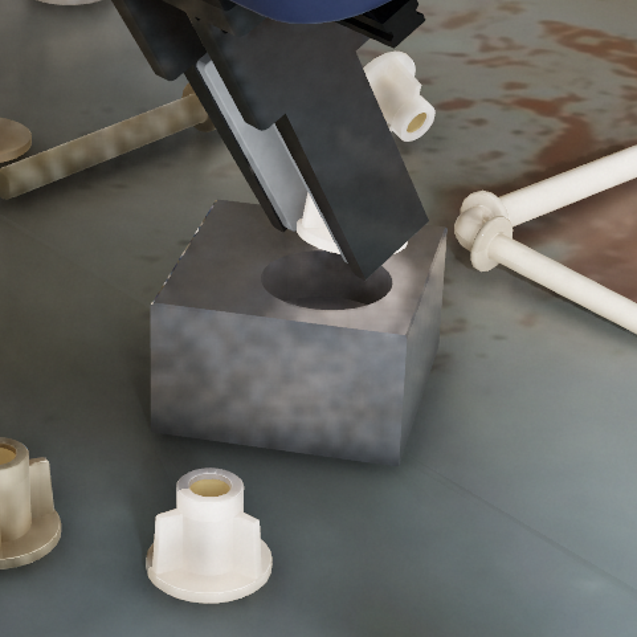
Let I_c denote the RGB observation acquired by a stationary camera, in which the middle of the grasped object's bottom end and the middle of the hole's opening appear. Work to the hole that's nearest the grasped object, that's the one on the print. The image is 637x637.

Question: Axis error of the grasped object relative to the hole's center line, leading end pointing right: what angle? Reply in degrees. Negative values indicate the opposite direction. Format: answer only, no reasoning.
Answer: -5
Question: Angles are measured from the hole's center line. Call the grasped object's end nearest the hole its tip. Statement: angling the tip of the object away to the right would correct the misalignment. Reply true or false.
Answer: true
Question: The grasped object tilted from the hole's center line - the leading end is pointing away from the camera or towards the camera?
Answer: Towards
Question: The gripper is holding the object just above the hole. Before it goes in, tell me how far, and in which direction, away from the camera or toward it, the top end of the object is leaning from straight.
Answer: 5 degrees, away from the camera
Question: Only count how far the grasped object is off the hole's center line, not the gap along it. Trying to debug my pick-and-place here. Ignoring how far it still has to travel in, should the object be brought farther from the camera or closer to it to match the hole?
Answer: Closer
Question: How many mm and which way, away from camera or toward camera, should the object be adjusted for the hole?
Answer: 10.0 mm toward the camera.
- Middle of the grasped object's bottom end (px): (351, 236)
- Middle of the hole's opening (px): (326, 279)
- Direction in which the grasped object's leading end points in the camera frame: [-0.13, 0.91, 0.39]
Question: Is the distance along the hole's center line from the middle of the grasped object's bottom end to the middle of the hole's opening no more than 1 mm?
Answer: No
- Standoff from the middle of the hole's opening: 5.4 mm
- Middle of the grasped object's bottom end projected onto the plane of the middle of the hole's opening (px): (350, 259)
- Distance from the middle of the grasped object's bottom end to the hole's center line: 11.1 mm
